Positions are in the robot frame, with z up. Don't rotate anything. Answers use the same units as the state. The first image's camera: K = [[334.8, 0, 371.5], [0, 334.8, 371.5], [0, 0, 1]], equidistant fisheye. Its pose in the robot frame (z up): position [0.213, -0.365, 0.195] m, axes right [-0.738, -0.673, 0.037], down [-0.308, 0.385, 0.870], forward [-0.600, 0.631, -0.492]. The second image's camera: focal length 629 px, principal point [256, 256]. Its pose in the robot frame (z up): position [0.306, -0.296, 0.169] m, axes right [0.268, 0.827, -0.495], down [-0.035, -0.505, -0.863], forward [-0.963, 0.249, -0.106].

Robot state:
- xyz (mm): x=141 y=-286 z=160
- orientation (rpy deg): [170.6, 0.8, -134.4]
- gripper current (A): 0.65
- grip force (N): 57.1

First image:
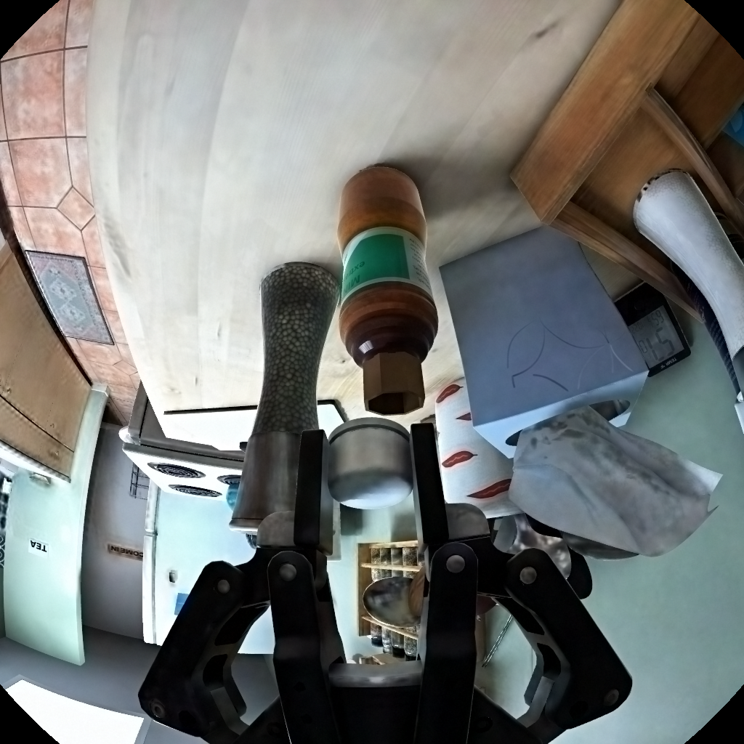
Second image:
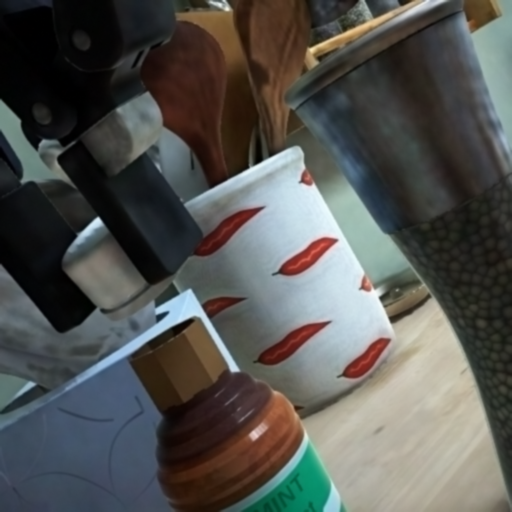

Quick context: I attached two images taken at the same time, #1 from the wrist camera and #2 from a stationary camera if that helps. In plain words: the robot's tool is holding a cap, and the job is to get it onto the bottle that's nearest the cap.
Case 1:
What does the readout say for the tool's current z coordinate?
160 mm
